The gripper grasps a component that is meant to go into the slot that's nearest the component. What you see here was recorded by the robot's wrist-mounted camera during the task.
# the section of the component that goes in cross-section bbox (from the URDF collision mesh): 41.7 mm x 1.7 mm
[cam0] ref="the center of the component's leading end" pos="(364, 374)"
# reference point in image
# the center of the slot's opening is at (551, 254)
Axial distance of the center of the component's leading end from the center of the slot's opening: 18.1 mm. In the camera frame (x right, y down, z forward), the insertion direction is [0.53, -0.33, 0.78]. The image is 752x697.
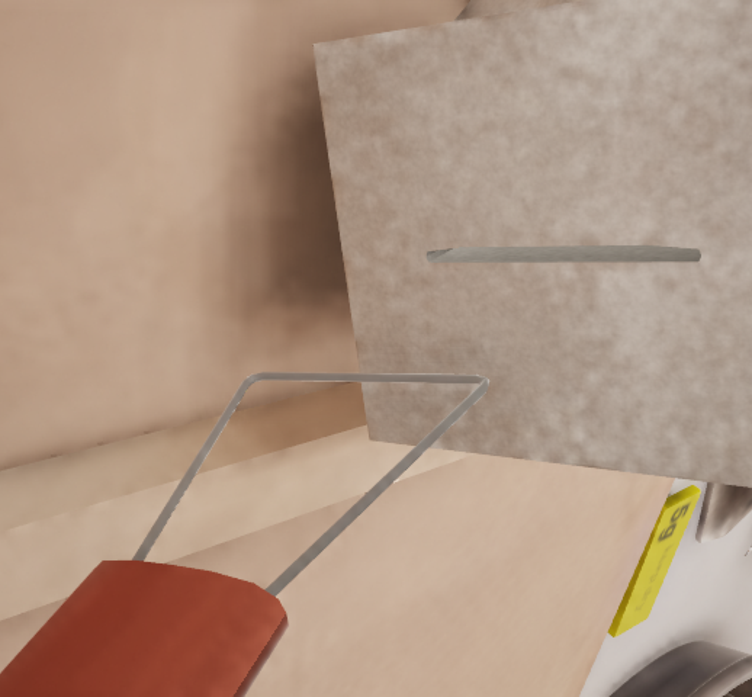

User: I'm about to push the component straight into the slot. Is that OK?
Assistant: Not yet. Tilt the component's back end 7° to the left and 10° toward the top of the picture, pivoting on its leading end. Move the component 21.5 mm to the right and 17.9 mm toward the top of the picture. Then push it straight in.
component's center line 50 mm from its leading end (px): (184, 612)
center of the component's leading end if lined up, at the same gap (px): (503, 287)
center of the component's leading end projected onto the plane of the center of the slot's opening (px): (420, 337)
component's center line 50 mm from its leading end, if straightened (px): (130, 534)
